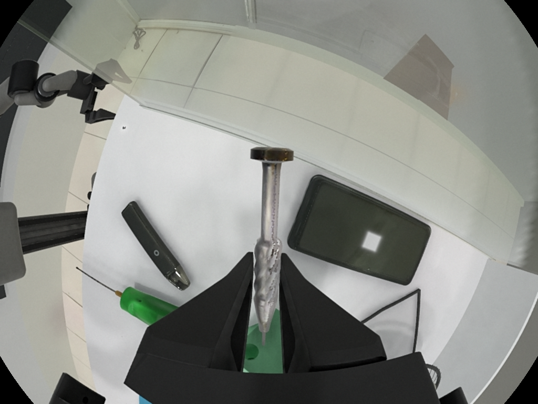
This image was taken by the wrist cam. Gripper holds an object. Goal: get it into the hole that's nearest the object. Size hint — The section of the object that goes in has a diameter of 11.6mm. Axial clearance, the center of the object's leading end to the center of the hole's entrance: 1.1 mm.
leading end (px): [263, 344]
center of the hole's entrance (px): [249, 351]
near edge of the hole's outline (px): [250, 359]
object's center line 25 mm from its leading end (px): [264, 322]
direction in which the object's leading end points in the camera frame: [-0.04, 0.96, 0.28]
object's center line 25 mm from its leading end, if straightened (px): [263, 331]
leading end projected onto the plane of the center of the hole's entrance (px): [263, 345]
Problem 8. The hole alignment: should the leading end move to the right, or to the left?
left
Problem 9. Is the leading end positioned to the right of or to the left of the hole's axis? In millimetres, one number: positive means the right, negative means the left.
9.9
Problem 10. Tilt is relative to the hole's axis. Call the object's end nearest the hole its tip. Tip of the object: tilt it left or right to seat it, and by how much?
Right by 2°
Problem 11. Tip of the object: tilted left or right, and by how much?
Left by 2°
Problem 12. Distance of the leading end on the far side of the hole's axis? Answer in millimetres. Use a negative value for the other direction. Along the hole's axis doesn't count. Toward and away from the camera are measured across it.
4.6
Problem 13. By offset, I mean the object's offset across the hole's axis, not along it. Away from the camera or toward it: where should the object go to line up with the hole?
Toward it
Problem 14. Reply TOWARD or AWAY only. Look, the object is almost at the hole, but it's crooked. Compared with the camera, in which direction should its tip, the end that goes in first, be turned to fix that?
AWAY
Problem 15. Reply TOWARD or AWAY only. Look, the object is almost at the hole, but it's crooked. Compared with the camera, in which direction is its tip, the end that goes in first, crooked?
TOWARD
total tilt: 16 degrees
